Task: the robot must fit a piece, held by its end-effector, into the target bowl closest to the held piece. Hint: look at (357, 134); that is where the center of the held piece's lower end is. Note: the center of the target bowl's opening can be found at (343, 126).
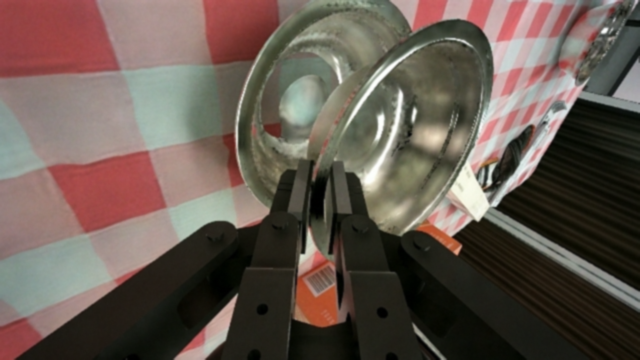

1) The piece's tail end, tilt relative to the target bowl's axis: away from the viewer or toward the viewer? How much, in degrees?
0.4 degrees toward
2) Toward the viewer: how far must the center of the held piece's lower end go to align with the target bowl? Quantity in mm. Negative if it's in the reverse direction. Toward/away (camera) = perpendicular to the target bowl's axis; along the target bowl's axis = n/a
13.8
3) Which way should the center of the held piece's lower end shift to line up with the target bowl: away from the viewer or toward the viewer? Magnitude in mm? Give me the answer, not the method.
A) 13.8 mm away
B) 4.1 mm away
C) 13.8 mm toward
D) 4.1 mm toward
C
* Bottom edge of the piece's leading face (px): (330, 182)
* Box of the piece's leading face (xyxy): [311, 75, 396, 183]
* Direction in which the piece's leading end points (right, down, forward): [-0.59, -0.48, 0.65]
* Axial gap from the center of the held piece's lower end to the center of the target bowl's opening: 1.6 mm
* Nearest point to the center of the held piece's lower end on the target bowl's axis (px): (344, 127)
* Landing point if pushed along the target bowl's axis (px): (355, 133)
